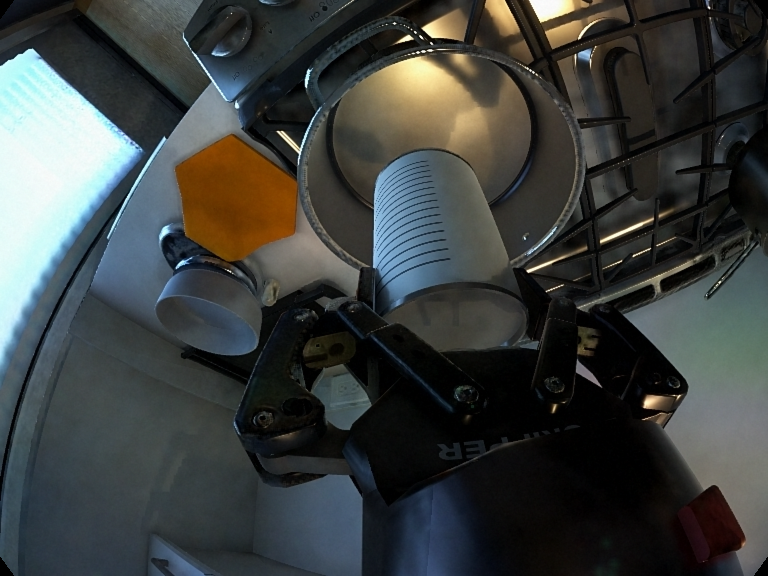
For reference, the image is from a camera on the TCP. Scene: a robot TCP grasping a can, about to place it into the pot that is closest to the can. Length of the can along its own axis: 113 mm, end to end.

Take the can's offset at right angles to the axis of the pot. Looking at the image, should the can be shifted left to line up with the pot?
No

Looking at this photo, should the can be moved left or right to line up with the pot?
It should be moved right.

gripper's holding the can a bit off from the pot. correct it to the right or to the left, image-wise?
to the right

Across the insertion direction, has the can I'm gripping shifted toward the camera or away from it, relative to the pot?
It has shifted toward the camera.
